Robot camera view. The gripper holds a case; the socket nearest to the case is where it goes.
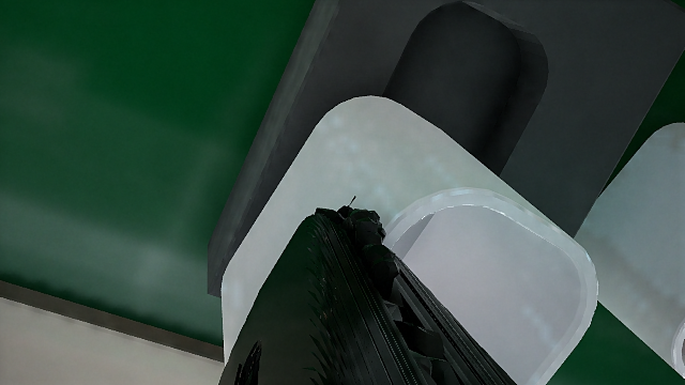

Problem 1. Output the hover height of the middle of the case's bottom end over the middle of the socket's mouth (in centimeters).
1.22 cm
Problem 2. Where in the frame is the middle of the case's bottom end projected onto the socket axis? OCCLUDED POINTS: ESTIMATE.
[468, 154]
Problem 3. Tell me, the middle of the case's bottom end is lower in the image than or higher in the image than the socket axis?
lower
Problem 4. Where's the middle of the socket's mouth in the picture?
[443, 135]
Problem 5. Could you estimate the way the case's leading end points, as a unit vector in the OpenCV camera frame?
[-0.19, -0.35, 0.92]
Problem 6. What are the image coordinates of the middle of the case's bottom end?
[341, 230]
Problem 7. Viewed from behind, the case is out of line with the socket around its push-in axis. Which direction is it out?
Clockwise
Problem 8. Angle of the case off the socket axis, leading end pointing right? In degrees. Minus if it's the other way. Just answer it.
-0.3
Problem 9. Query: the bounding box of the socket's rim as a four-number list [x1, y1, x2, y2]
[341, 1, 547, 253]
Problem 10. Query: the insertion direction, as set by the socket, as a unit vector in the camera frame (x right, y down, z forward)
[-0.18, -0.33, 0.92]
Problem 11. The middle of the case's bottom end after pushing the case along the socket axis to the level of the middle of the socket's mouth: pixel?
[328, 204]
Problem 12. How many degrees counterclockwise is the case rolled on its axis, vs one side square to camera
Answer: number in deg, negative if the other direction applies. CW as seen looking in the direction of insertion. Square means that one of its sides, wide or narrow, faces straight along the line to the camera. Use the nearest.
34.2
